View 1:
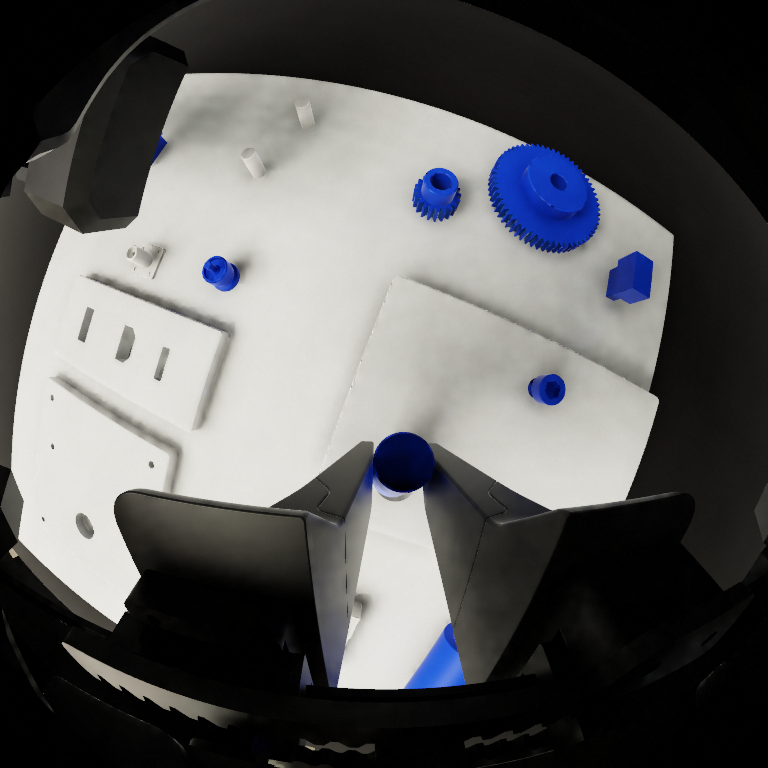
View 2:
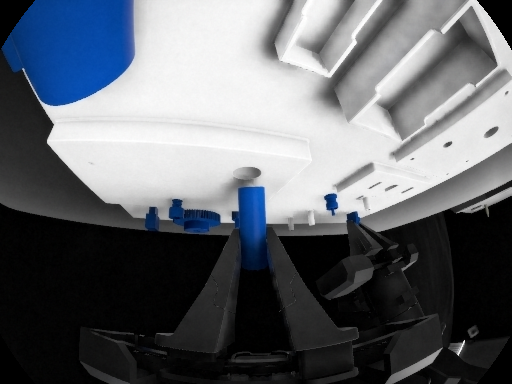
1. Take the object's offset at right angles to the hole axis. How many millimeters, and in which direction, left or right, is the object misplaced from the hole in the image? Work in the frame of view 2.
2.2 mm, right

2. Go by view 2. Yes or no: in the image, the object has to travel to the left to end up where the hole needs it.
Yes

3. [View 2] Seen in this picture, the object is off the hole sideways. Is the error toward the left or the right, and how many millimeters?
Toward the right, 2.2 mm

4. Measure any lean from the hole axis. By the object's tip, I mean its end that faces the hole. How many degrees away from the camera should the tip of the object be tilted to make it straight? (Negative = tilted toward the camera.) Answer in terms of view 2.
21°

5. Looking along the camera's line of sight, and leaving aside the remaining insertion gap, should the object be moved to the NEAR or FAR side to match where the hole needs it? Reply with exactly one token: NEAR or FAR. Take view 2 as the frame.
NEAR

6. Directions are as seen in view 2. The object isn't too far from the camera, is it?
Yes, it is.

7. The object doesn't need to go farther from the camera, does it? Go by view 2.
No, it doesn't.
